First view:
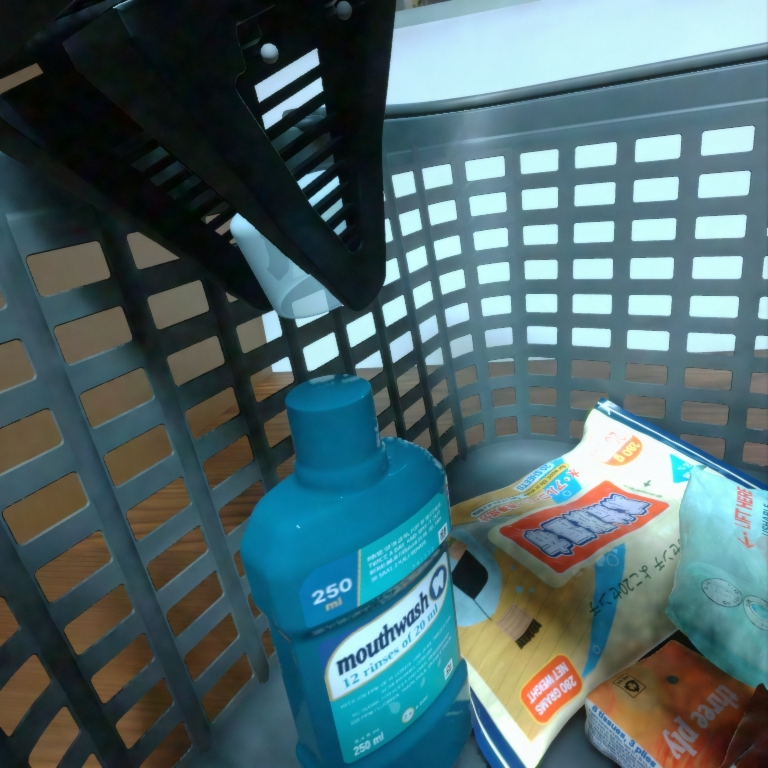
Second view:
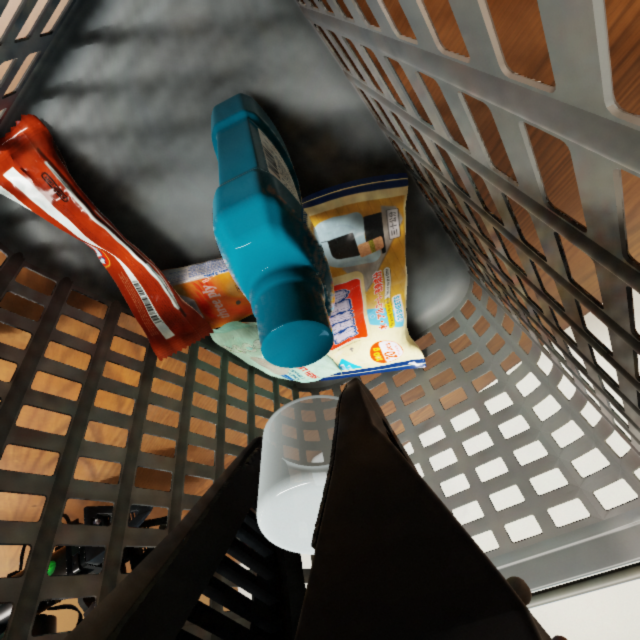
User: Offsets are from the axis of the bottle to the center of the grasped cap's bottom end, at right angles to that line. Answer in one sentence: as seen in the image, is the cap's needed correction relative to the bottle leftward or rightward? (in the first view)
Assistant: Its needed correction is leftward.
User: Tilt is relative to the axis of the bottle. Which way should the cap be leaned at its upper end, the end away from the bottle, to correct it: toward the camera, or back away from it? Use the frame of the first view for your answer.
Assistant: Back away from it
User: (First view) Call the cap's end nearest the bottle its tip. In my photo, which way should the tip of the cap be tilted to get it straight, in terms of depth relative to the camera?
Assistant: Toward the camera
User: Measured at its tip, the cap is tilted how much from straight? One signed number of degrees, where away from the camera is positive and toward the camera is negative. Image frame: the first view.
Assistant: +10°
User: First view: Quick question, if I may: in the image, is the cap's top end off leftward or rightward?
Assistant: It is off 15° leftward.
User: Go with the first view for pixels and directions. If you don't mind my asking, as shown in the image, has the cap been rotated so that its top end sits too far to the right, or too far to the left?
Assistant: Its top end sits 15° too far to the left.
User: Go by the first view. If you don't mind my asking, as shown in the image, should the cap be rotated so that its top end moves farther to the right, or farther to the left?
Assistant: Its top end should move 15° farther to the right.
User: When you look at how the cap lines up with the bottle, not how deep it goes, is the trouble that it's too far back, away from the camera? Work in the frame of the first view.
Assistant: Yes
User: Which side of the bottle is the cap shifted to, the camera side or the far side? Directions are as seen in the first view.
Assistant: The far side, 1.8 mm.
